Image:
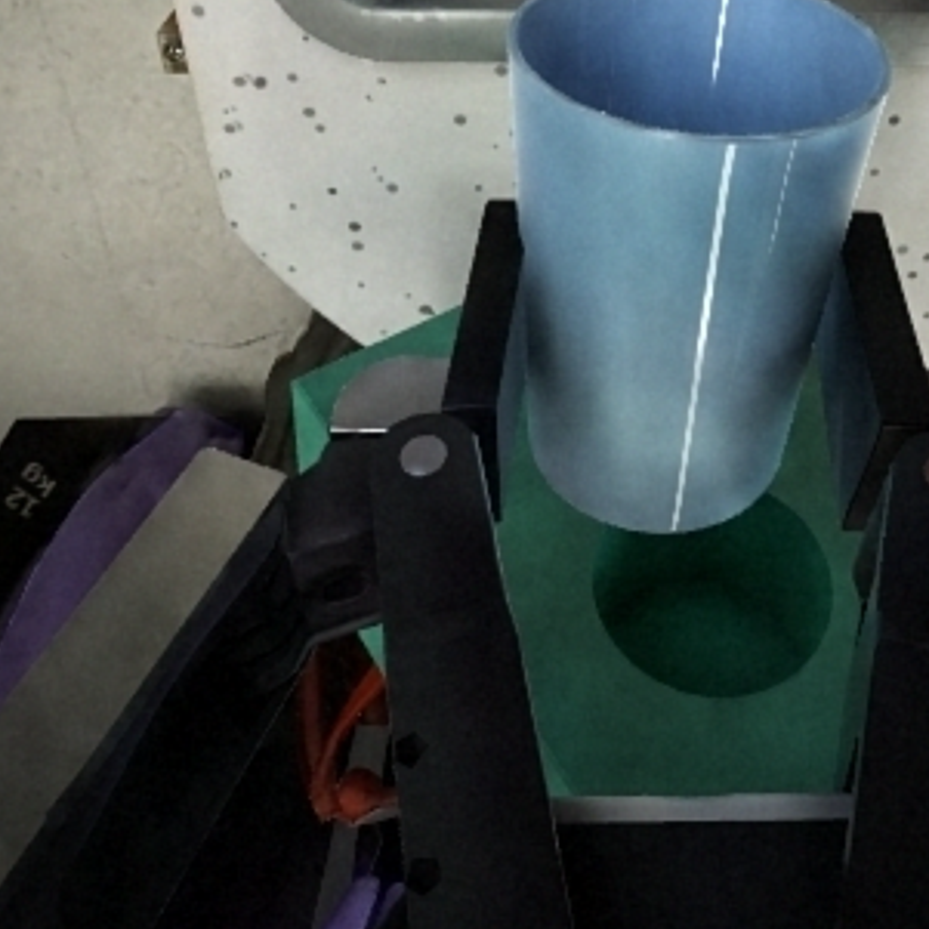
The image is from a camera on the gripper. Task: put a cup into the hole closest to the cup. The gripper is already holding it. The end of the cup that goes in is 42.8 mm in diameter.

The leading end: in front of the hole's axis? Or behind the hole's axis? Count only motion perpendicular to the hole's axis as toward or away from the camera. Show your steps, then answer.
Leading end at [656, 431], hole at [713, 576]
Gap along the axis ≈ 49.9 mm
Pushed straight in, it lands at [630, 636]
Its miss has a component of 73.5 px toward the viewer
Scale that way ≈ 5.28 px/mm
Offset = 73.5 / 5.28 = 13.9 mm
So: In front
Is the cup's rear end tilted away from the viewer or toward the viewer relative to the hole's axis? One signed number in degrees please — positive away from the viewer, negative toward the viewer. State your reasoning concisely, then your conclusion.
Leading end at [656, 431]
50 mm back along its center line: [688, 147]
If it were straight, that would be at [689, 161]
The difference has a component of 14.6 px away from the viewer
At about 4.48 px/mm, that's 14.6 / 4.48 = 3.3 mm
Its rear end leans asin(3.3 / 50) = 4° that way, so its leading end points toward the viewer
So: 4
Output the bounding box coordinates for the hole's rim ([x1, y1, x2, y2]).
[592, 476, 832, 697]
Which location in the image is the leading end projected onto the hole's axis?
[747, 376]
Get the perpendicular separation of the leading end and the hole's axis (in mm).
18.9 mm
